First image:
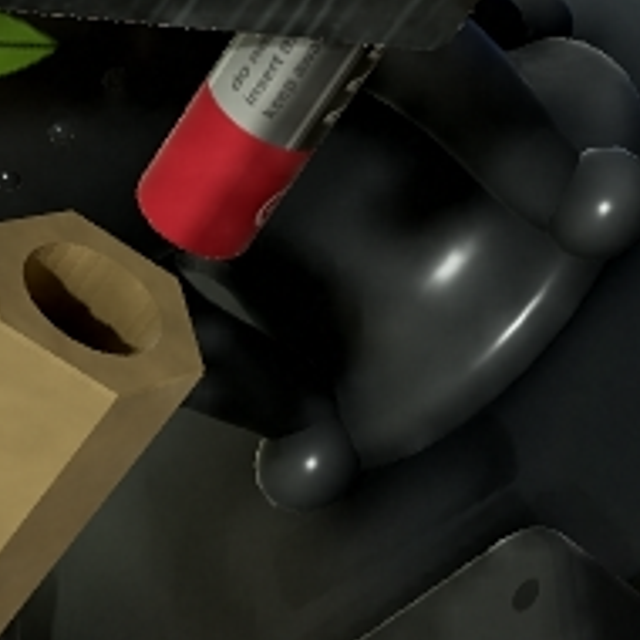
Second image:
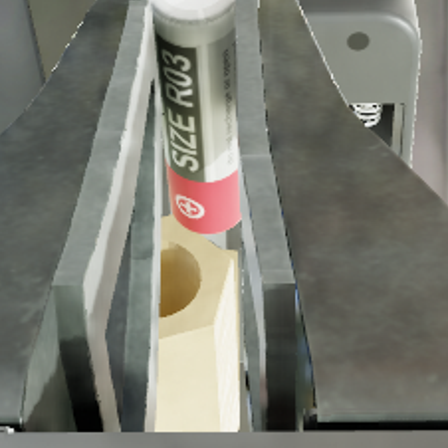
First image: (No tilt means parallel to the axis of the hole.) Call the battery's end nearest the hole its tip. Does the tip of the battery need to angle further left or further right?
Further left

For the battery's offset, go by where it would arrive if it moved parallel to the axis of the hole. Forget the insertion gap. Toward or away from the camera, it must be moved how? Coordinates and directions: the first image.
Away from the camera

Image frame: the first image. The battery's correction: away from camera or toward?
Away from the camera.
